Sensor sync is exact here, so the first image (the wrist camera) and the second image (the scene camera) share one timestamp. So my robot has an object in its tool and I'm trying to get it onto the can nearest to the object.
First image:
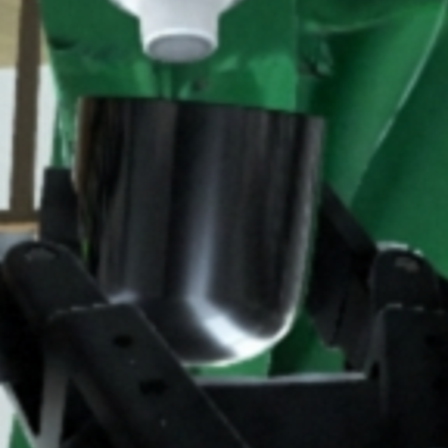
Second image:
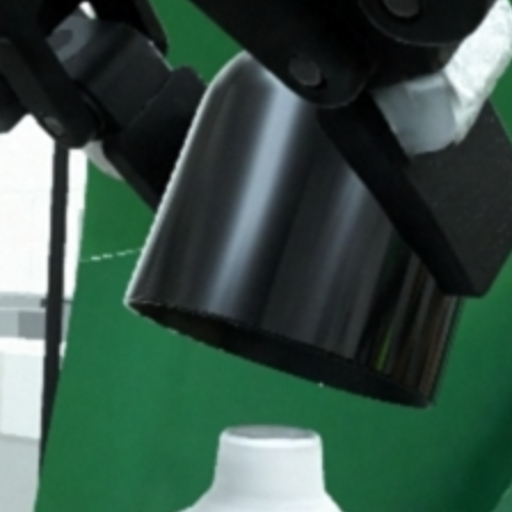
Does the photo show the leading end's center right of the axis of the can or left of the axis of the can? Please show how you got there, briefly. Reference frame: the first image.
Leading end at (202, 109), can at (179, 49)
Gap along the axis ≈ 10.9 mm
Pushed straight on, it lands at (200, 62)
Its miss has a component of 20.5 px right
Scale that way ≈ 4.66 px/mm
Offset = 20.5 / 4.66 = 4.4 mm
=> right
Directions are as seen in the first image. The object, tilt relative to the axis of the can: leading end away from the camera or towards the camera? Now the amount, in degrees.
towards, 17°
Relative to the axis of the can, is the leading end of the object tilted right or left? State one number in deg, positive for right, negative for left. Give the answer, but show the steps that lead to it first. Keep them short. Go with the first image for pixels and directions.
Leading end at (202, 109)
50 mm back along its center line: (178, 341)
If it were straight, that would be at (207, 350)
The difference has a component of 30.0 px left
At about 4.85 px/mm, that's 30.0 / 4.85 = 6.2 mm
Its rear end leans asin(6.2 / 50) = 7° that way, so its leading end points right
=> 7
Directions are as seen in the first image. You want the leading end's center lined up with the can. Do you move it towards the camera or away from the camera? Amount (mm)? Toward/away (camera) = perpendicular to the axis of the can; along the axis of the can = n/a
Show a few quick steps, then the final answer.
The first image: leading end at (202, 109), can at (179, 49)
The second image: leading end at (278, 357), can at (271, 431)
Let g be the gap along the axis, d the offset away from the first image's camera, and s the offset to the right in the first image
s ≈ 4.4 mm
In the first image it looks 12.8 mm out along the axis: 0.91 g + 0.42 d - 0.01 s = 12.8
In the second image it looks 0.6 mm across the axis (right is positive): 0.6 d - 0.8 s = 0.6
Solving: g = 10.9 mm, d = 6.9 mm
=> towards, 6.9 mm
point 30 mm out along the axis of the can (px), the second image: (279, 237)
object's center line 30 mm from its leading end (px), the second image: (334, 189)
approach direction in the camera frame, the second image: [-0.05, 1.00, 0.00]
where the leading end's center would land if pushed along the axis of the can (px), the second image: (275, 424)
